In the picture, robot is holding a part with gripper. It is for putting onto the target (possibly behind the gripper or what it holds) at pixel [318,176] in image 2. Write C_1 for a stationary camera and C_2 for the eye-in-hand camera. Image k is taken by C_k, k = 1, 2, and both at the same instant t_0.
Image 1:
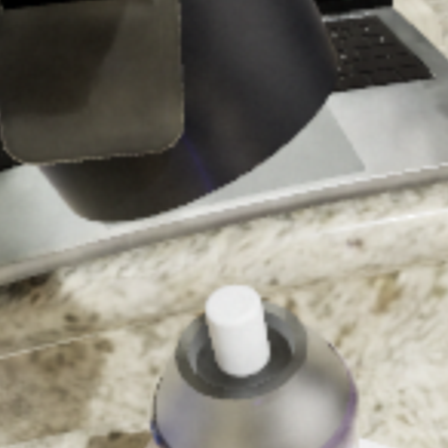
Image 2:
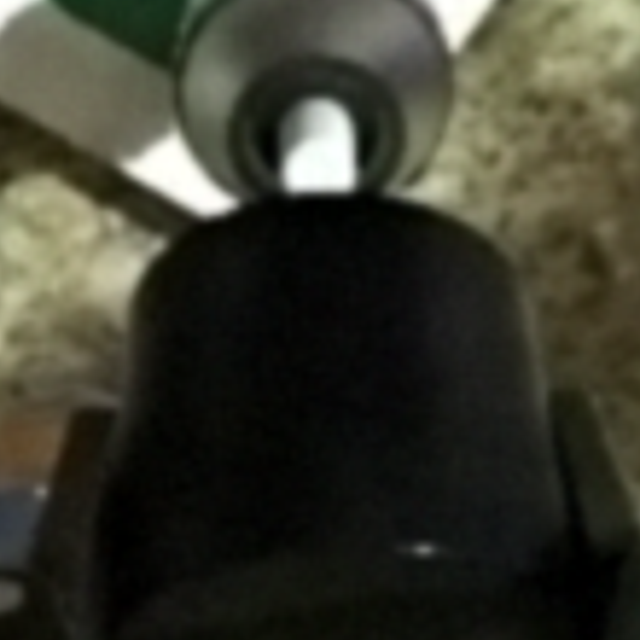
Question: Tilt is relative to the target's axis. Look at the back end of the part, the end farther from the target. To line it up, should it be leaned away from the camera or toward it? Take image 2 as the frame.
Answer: Toward it

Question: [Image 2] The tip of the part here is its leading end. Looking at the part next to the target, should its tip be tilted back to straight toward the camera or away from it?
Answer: Its tip should be tilted back away from the camera.

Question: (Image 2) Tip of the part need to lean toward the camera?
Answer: No
